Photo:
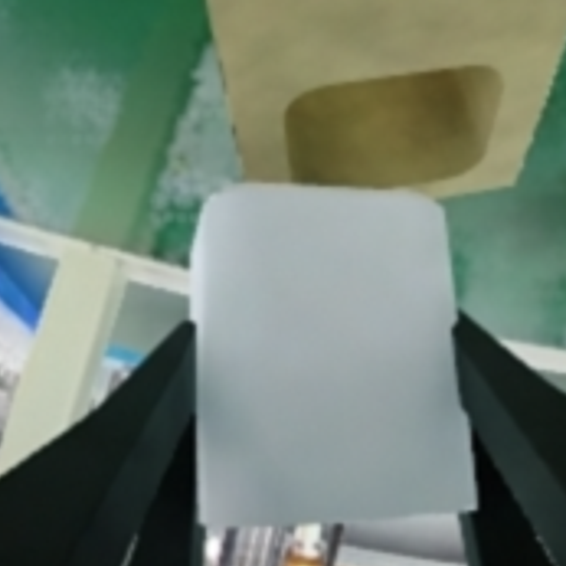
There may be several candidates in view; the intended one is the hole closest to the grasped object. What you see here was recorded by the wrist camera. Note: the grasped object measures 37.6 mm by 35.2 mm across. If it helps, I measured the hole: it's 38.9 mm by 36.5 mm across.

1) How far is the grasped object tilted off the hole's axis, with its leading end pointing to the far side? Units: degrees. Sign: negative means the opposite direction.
-5
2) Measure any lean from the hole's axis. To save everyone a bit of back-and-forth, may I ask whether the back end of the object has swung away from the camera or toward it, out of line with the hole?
Away
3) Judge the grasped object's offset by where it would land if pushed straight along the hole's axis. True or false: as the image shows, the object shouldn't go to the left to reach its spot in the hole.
True
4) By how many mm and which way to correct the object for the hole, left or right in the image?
17.3 mm right
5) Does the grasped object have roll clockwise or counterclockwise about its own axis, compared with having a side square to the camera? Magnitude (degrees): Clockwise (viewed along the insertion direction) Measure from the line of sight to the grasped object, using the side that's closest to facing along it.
Clockwise, 14°
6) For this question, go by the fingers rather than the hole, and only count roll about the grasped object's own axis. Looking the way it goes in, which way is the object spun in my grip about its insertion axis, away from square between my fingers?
Clockwise
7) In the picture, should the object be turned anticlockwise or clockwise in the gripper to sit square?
anticlockwise
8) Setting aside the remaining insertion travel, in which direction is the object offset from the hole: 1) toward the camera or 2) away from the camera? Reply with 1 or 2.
1
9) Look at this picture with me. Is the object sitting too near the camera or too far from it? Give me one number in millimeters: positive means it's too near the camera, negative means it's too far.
+4.9 mm
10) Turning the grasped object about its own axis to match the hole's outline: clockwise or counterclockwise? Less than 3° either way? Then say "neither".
Counterclockwise
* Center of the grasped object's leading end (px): (310, 226)
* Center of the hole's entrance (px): (393, 138)
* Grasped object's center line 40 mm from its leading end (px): (324, 472)
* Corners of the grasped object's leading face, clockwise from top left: (211, 175), (453, 189), (383, 262), (191, 255)
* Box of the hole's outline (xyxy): [283, 66, 504, 198]
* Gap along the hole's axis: 16.4 mm
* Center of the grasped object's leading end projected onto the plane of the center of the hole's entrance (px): (295, 144)
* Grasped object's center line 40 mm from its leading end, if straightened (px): (356, 465)
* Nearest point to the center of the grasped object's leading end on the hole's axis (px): (414, 216)
